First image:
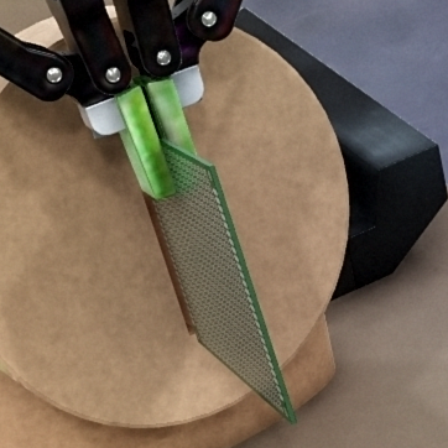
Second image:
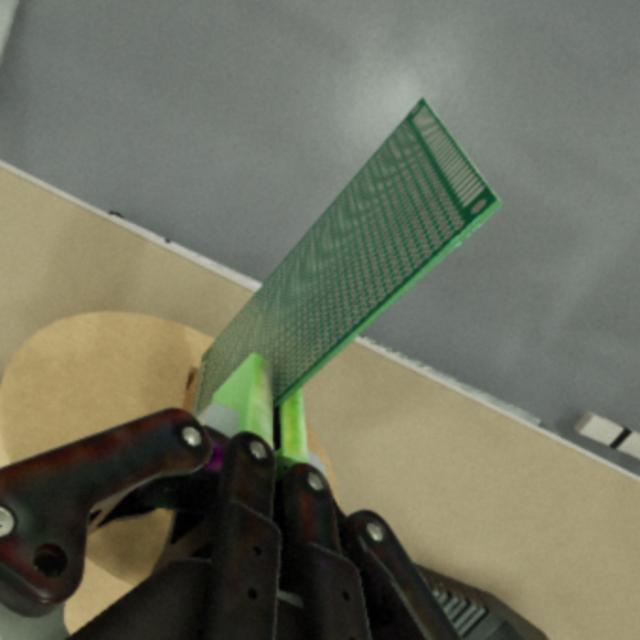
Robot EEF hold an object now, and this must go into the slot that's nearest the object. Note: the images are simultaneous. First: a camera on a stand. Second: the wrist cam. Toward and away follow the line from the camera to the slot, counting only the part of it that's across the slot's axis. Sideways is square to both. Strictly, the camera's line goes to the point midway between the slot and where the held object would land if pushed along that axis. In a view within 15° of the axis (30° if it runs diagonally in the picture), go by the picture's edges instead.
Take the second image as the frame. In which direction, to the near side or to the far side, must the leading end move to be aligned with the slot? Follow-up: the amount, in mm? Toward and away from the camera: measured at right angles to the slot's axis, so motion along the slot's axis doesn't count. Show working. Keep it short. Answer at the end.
The second image: leading end at (191, 417), slot at (183, 429)
The first image: leading end at (164, 232), slot at (158, 222)
Let g be the gap along the axis, d the offset away from the second image's camera, and s the offset to the right in the second image
s ≈ -0.2 mm
In the second image it looks 5.8 mm out along the axis: 0.75 g + 0.66 d = 5.8
In the first image it looks 2.5 mm across the axis (down is positive): 0.9 d + 0.43 s = 2.5
Solving: g = 5.2 mm, d = 2.9 mm
=> 2.9 mm to the near side

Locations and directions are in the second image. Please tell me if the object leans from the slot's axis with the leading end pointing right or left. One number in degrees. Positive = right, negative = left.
-8
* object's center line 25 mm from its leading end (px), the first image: (181, 244)
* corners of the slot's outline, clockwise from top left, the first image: (114, 110), (126, 105), (201, 331), (189, 336)
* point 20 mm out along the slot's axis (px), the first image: (178, 230)
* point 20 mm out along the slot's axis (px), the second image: (206, 395)
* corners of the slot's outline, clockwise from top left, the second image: (190, 365), (199, 369), (175, 516), (162, 511)
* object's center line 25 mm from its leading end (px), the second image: (228, 377)
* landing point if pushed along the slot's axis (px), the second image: (186, 425)
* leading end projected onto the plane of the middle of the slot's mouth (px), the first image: (159, 230)
